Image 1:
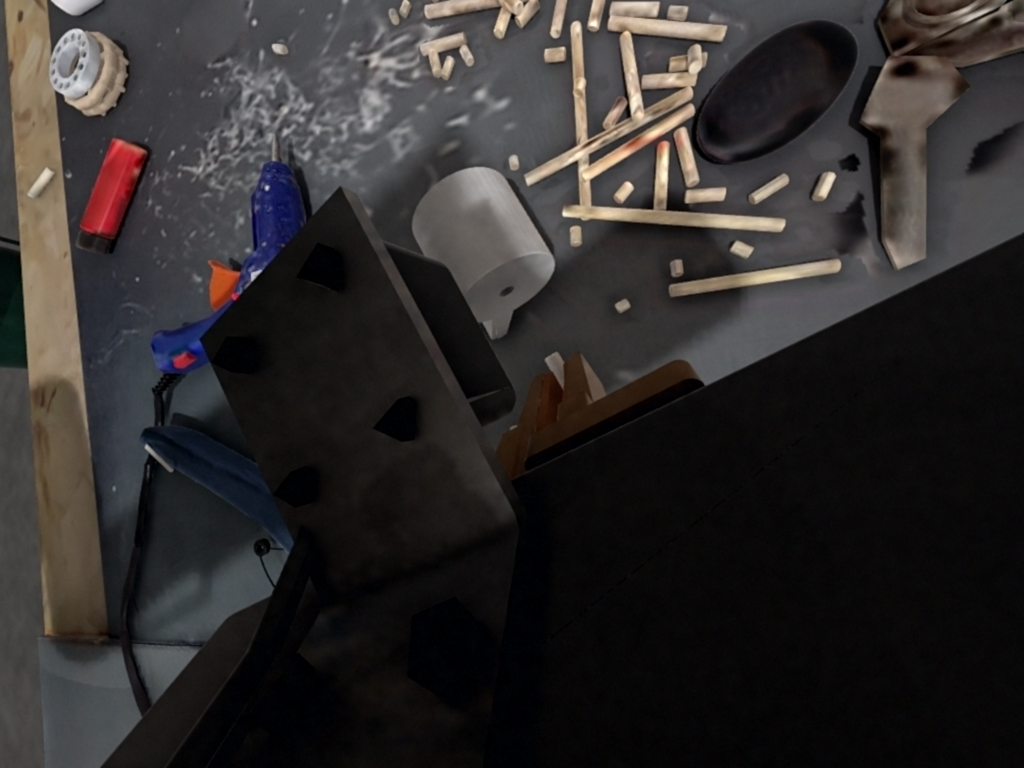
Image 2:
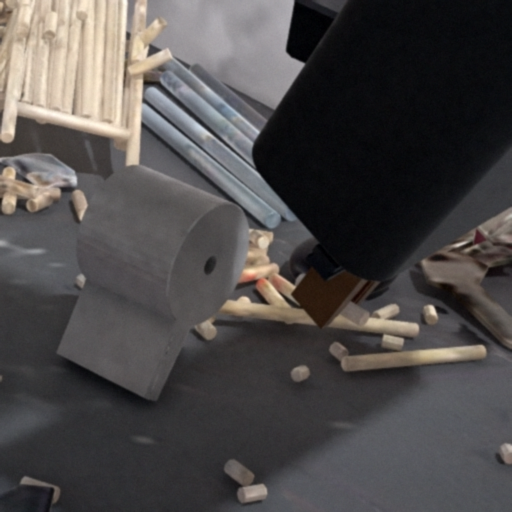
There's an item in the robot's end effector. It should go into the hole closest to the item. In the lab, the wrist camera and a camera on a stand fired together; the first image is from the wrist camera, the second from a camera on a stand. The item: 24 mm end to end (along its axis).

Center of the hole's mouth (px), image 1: (506, 291)
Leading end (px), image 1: (551, 355)
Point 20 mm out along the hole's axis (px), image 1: (534, 339)
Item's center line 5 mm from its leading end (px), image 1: (558, 369)
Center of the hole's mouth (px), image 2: (210, 265)
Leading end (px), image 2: (299, 280)
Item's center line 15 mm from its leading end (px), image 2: (340, 305)
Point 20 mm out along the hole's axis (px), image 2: (264, 289)
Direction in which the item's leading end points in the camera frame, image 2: [-0.77, -0.46, 0.45]
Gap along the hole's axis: 29 mm
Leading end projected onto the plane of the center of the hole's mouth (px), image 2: (219, 245)
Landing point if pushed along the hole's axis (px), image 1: (508, 281)
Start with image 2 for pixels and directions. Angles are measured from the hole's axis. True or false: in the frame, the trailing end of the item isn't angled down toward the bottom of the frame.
False
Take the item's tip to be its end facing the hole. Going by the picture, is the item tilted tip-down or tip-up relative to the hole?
tip-up
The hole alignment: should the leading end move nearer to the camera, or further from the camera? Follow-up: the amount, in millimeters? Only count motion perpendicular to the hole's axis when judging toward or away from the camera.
0 mm
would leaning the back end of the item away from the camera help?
no
